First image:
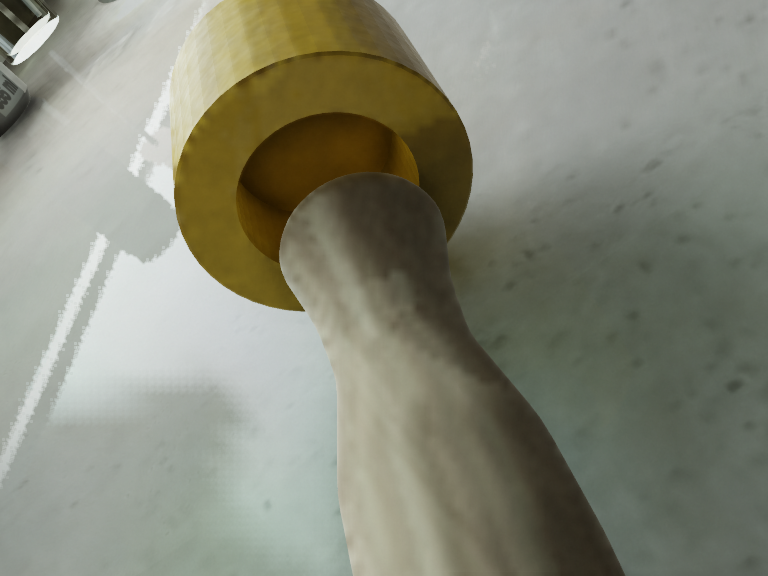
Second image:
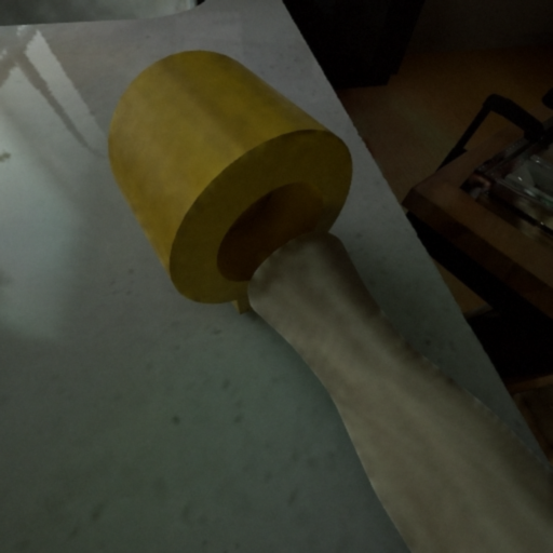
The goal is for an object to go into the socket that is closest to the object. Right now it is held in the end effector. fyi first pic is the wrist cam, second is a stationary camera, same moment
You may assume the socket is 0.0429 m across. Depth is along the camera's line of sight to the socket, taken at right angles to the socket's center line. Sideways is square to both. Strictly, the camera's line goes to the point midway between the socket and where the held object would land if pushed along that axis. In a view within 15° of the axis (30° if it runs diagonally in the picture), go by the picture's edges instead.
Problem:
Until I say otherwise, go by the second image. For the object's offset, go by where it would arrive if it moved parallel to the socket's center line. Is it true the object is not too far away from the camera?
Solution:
No
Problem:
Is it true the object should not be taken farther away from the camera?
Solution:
Yes
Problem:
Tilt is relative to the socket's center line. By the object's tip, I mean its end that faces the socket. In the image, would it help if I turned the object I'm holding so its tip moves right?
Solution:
No
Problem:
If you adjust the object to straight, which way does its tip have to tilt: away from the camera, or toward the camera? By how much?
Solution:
Away from the camera, 3 degrees
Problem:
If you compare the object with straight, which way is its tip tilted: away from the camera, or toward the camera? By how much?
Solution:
Toward the camera, 3 degrees
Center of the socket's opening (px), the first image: (329, 197)
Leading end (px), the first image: (357, 231)
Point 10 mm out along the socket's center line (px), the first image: (337, 221)
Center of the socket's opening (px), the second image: (273, 238)
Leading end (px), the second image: (287, 263)
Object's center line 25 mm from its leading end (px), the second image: (331, 320)
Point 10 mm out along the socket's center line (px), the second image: (291, 259)
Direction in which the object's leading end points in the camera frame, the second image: [-0.56, -0.76, 0.32]
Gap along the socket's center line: 7 mm
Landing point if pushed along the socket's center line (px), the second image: (275, 249)
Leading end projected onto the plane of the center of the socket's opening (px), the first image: (351, 214)
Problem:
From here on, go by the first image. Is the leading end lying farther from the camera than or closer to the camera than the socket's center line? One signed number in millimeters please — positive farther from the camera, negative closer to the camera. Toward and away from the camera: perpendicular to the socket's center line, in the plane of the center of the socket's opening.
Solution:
7
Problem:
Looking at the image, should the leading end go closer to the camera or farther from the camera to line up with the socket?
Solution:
Closer
